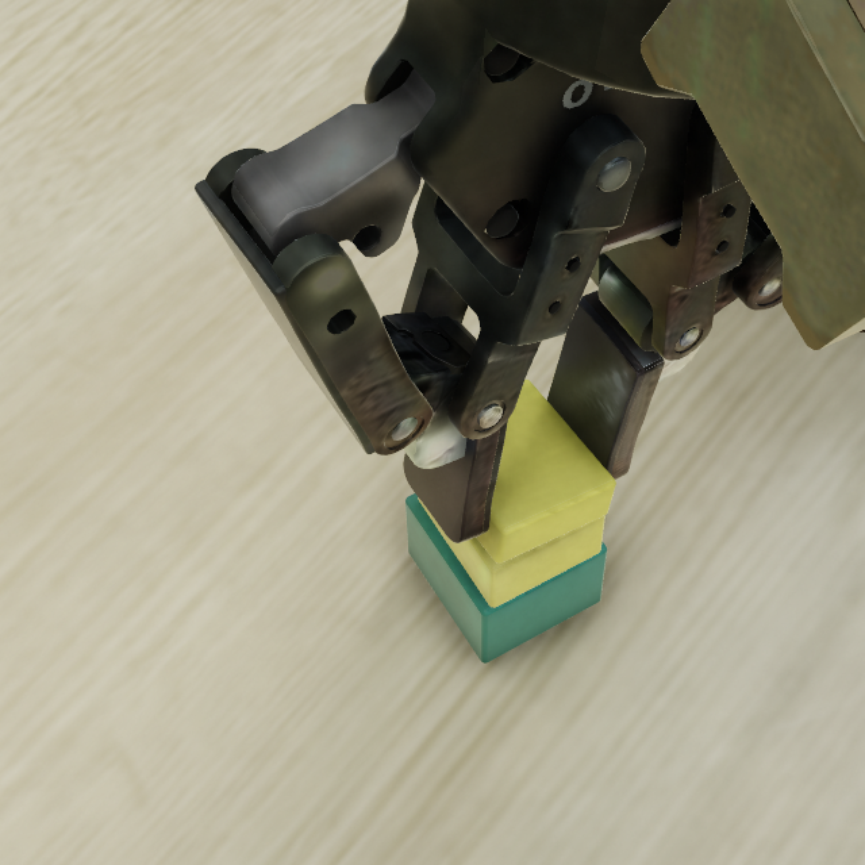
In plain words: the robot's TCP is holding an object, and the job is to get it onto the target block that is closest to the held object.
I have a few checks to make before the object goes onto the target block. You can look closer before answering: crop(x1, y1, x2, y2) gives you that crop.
crop(350, 290, 750, 690)
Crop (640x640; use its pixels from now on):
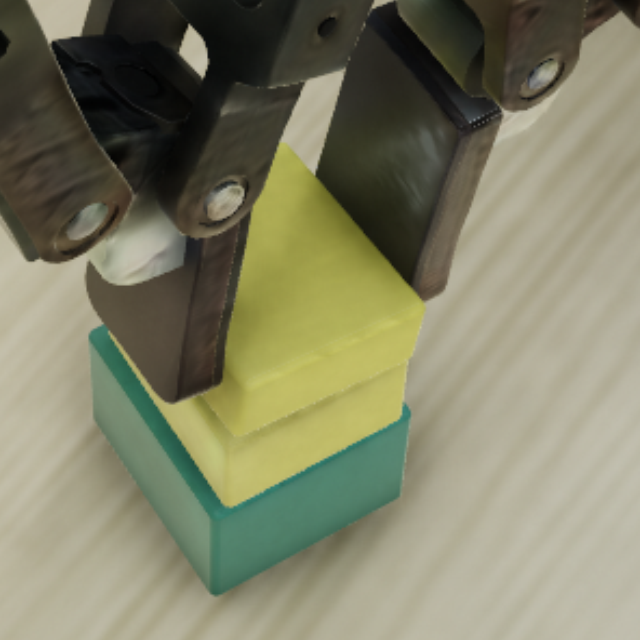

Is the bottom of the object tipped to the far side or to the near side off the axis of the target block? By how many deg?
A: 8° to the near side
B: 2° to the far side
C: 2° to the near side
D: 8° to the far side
A

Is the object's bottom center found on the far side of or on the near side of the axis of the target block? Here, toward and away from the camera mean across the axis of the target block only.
near side

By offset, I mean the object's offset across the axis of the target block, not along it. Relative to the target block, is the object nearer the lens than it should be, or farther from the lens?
Nearer

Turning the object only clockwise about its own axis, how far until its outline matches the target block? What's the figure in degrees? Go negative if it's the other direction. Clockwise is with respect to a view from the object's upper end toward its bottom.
2

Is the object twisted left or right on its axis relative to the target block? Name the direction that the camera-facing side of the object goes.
right
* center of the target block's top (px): (255, 310)
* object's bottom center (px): (254, 312)
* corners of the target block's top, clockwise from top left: (101, 267), (282, 178), (413, 355), (227, 451)
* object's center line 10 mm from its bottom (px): (265, 262)
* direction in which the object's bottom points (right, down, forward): [-0.11, 0.65, 0.75]
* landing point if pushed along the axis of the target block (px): (253, 340)
